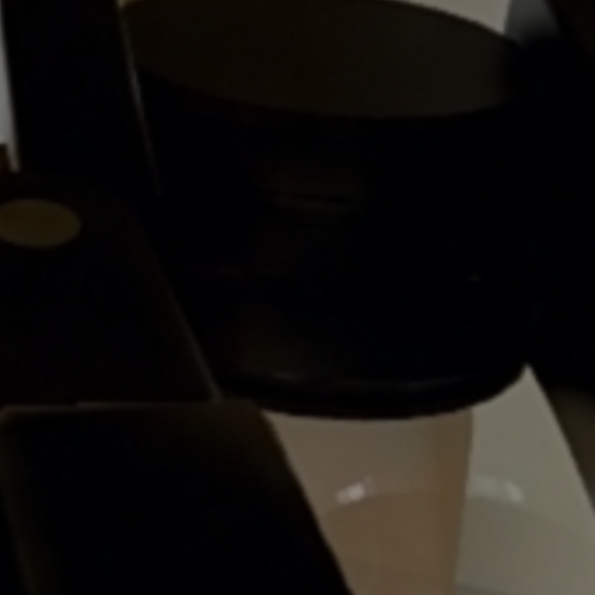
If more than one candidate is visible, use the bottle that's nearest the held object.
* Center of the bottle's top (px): [281, 392]
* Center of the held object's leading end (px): [297, 320]
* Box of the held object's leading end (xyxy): [71, 234, 529, 424]
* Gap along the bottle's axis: 6 mm
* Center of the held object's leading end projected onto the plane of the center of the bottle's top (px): [291, 390]
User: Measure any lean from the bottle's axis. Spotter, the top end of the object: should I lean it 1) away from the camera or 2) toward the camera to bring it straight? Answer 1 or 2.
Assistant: 2
